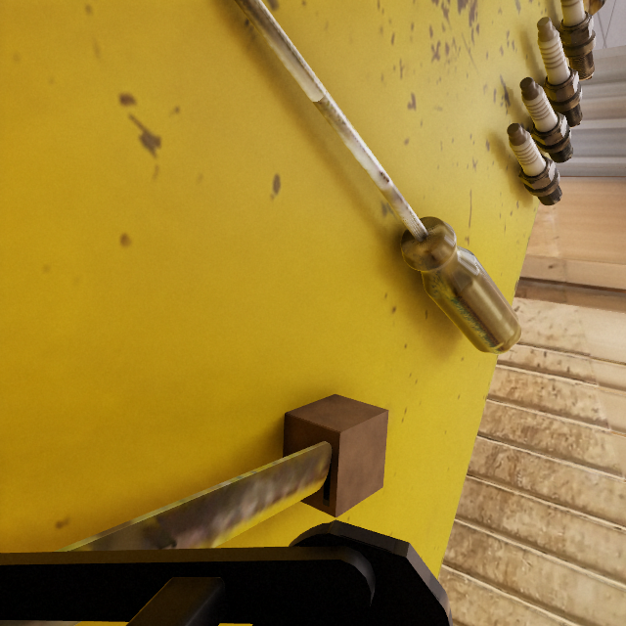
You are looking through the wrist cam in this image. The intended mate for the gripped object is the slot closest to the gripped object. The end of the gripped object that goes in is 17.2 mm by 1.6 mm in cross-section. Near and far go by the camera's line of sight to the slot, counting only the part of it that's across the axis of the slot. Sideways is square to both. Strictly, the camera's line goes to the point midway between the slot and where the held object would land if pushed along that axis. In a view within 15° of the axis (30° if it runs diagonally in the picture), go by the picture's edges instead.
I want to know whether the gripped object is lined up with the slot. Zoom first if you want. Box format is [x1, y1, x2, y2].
[170, 360, 390, 580]
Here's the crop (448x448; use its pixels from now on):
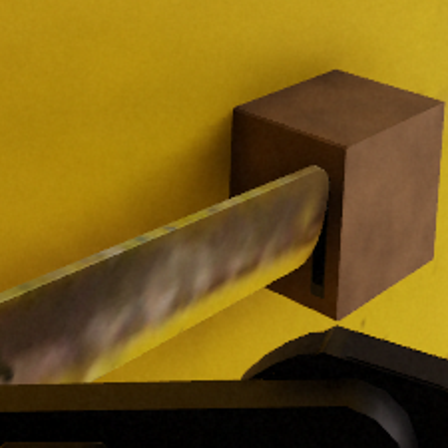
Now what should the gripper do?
Tilt the gripped object's rear end 12 degrees away from the camera, pivoting on its leading end. Twist it 4 degrees counterclockwise, as seen from its rear end. Shift the gripped object 4 mm down in the image and 4 mm away from the camera. Then push it straight in.
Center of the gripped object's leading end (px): (322, 208)
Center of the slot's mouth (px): (320, 236)
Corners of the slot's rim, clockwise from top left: (316, 184), (328, 189), (323, 287), (311, 282)
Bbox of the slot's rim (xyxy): [311, 184, 328, 287]
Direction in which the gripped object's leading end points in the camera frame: [0.50, 0.00, 0.86]
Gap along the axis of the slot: 1 mm
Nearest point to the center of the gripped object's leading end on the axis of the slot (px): (316, 238)
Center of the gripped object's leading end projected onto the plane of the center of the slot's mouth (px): (326, 206)
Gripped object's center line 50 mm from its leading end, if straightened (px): (98, 325)
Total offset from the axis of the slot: 6 mm
